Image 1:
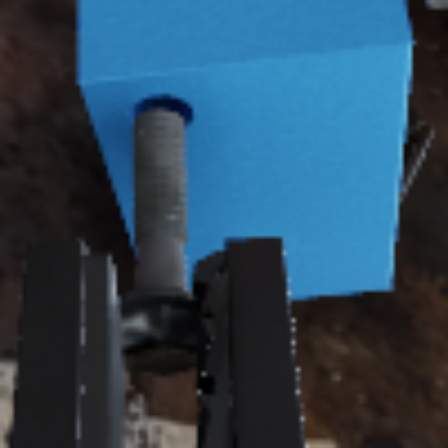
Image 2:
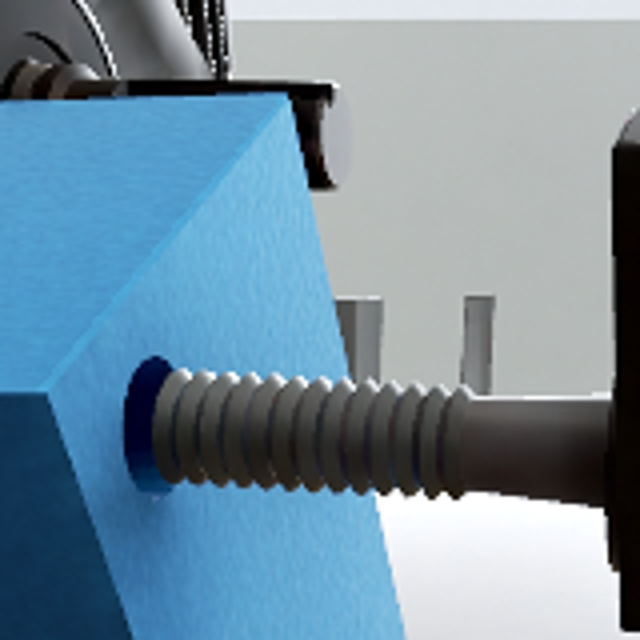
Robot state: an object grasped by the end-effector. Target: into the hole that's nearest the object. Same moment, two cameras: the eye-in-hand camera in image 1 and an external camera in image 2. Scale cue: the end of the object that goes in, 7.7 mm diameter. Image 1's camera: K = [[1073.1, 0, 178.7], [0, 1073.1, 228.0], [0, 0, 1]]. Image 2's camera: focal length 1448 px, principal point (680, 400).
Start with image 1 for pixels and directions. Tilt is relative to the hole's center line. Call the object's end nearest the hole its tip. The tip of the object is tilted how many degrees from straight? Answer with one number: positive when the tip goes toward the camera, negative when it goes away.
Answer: +3.5°
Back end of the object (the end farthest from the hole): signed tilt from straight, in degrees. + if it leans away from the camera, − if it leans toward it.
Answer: 3.5°
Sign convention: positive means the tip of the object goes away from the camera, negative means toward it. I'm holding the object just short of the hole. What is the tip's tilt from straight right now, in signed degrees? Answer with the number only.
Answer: -3.5
